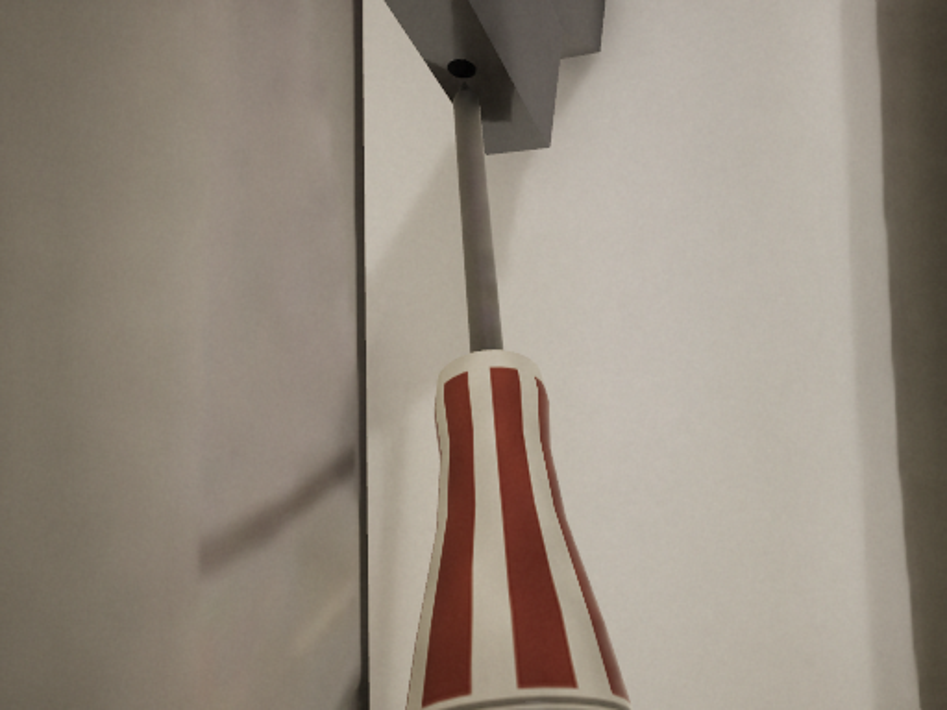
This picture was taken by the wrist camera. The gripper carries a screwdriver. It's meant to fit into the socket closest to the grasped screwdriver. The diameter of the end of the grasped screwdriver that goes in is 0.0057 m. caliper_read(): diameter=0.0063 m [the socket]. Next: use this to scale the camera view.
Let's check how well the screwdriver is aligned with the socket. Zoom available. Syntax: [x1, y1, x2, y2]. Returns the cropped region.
[360, 30, 560, 230]
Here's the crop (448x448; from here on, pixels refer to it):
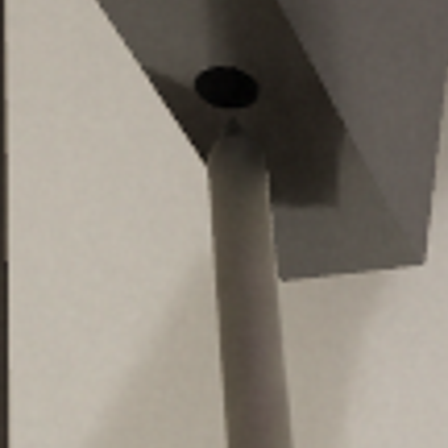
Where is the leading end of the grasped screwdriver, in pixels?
(232, 116)
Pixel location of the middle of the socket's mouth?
(226, 88)
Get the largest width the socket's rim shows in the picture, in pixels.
66
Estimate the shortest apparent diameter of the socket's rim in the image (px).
42
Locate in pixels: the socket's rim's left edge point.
(194, 82)
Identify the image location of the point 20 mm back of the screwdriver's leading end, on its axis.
(242, 252)
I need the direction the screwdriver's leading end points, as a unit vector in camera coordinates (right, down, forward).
[-0.05, -0.81, 0.59]
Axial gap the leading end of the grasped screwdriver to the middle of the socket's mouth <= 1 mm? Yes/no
Yes
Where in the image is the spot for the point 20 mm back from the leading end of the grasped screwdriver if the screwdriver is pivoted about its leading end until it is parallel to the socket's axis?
(205, 294)
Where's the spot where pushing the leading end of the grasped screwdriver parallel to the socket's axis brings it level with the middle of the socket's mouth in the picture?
(233, 110)
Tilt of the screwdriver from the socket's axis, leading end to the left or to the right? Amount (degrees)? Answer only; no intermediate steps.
8 degrees left
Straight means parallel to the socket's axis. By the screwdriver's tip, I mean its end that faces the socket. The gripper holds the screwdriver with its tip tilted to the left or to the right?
The tip is tilted to the left.
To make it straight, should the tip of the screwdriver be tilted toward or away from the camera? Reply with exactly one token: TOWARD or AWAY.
TOWARD
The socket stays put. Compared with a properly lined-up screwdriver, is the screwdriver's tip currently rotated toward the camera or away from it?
The tip is rotated 18° away from the camera.
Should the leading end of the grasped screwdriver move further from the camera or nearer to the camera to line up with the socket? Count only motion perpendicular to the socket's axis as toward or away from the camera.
Nearer
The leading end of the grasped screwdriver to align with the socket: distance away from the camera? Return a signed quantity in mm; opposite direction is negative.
-3.1
